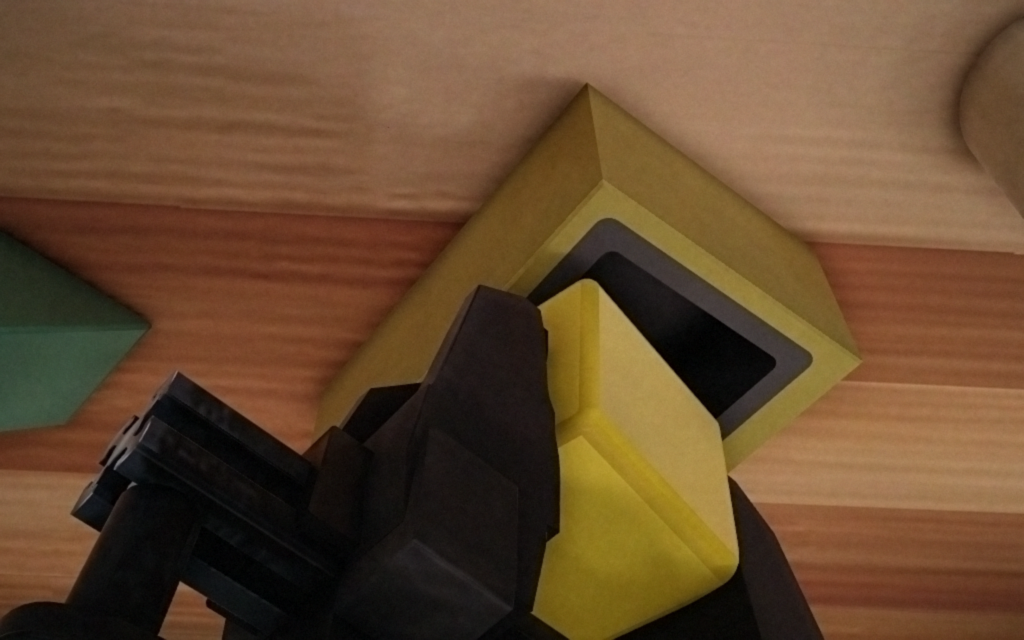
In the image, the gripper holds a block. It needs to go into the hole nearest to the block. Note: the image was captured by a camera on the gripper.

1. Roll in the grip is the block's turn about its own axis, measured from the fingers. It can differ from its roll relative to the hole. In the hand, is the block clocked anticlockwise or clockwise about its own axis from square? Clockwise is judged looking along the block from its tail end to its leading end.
clockwise
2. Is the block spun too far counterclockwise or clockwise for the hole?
Clockwise
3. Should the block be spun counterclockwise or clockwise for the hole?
Counterclockwise
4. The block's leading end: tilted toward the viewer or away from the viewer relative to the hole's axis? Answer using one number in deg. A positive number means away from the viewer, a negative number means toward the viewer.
+3
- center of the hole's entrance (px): (624, 377)
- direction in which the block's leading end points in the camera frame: [0.07, -0.55, 0.83]
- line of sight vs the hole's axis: 39 degrees
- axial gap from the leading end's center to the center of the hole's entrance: 4 mm
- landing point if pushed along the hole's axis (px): (570, 378)
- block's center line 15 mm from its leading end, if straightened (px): (578, 476)
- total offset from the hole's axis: 8 mm
